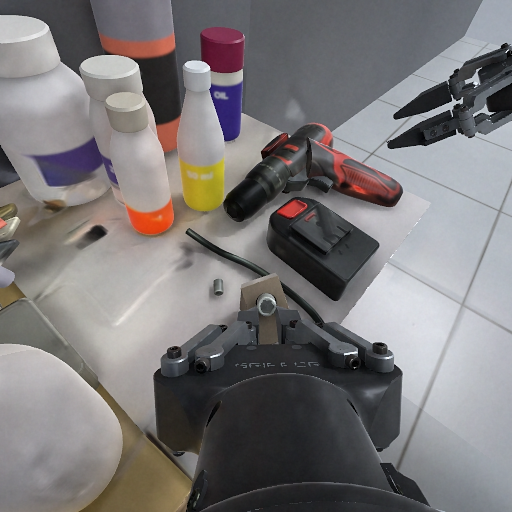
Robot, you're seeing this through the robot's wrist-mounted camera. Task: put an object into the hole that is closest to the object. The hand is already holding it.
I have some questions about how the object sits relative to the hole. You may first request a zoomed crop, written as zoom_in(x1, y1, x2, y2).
zoom_in(210, 250, 310, 350)
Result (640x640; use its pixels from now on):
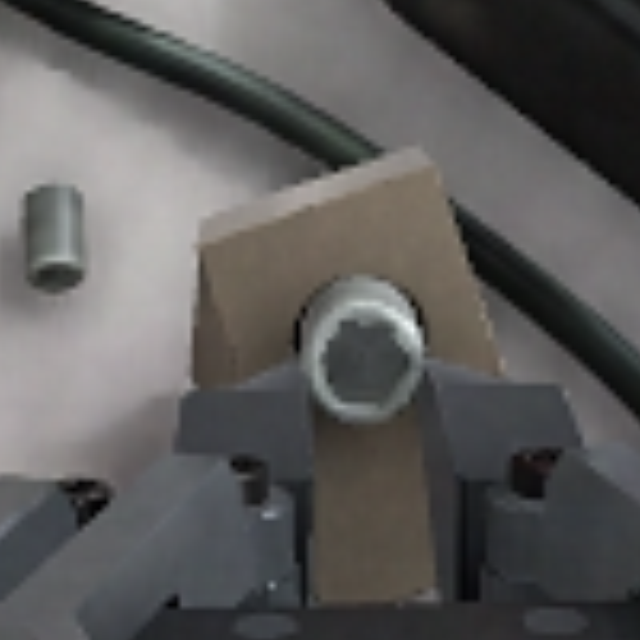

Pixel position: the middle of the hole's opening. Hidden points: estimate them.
(361, 344)

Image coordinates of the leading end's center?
(359, 332)

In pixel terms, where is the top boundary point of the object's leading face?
(359, 275)

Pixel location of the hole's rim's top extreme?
(361, 274)

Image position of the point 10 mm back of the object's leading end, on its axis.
(361, 350)

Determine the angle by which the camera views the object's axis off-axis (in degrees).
11.6 degrees

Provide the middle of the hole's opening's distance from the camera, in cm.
24.4 cm

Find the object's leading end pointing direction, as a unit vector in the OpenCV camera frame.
[0.01, -0.06, 1.00]

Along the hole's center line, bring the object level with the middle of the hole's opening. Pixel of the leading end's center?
(359, 331)

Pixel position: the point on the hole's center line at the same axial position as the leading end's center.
(361, 345)

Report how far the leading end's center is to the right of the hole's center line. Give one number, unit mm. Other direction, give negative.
-0.3

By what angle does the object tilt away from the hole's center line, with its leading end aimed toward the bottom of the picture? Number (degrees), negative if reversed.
-1.7

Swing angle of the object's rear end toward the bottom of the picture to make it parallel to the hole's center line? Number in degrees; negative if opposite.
-1.7

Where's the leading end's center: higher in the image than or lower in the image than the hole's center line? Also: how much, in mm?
higher, 1.5 mm

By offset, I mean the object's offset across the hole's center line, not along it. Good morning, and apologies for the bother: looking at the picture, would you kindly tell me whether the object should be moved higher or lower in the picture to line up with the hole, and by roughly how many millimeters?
Lower, by 1.5 mm
